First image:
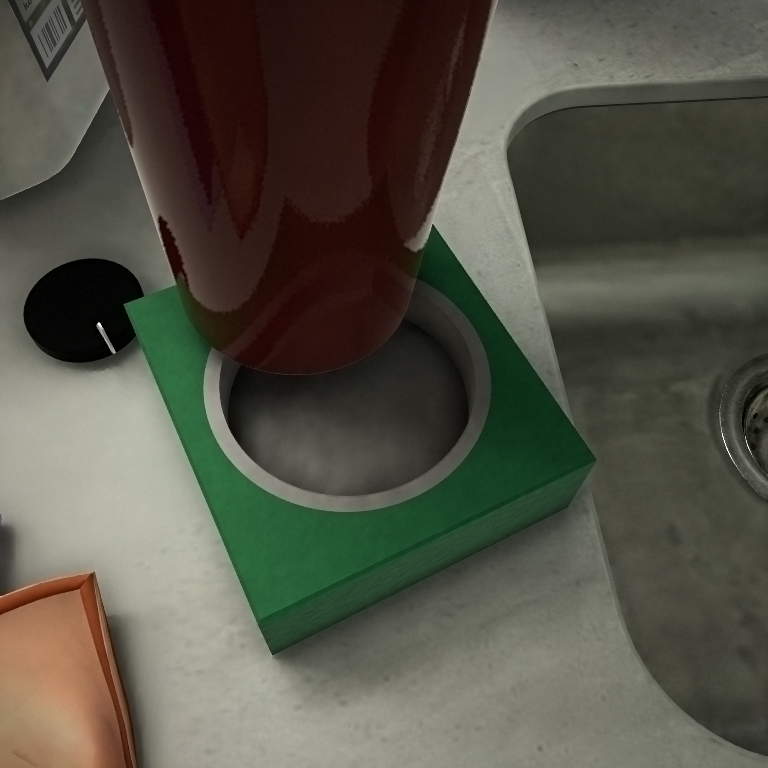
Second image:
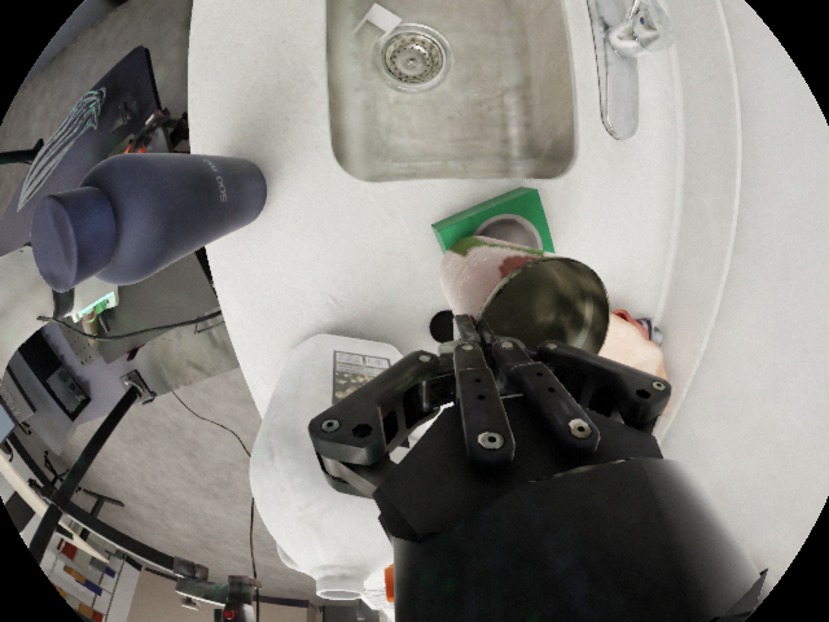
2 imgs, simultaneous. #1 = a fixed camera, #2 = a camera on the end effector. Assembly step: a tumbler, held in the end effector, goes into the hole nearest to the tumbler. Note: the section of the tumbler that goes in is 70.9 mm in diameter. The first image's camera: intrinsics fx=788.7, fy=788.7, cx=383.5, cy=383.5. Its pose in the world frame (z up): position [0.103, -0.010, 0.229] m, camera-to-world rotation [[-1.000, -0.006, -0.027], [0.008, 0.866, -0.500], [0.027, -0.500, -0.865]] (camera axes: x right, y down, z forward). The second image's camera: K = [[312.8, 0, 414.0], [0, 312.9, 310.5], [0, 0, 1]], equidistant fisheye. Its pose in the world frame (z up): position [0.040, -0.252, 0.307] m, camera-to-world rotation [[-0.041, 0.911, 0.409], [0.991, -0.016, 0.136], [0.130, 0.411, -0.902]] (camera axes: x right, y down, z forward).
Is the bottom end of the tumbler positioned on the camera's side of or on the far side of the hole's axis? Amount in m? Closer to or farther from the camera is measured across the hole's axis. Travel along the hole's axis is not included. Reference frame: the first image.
0.0329 m to the far side

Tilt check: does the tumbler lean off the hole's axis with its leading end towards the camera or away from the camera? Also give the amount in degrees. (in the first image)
1° towards

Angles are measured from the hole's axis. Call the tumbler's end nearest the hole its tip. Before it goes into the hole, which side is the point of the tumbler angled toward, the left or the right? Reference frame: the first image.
It's angled toward the left.

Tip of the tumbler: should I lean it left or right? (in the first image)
Right.
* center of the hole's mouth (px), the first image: (348, 376)
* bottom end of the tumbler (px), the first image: (296, 280)
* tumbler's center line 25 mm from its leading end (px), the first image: (295, 222)
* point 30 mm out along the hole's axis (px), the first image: (346, 315)
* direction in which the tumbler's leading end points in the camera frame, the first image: [-0.08, 0.52, 0.85]
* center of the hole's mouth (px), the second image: (506, 255)
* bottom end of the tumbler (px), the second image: (475, 271)
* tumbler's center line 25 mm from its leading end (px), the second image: (483, 278)
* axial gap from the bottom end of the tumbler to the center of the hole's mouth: 0.0032 m
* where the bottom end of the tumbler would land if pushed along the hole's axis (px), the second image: (473, 270)
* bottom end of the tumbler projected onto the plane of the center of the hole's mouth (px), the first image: (297, 286)
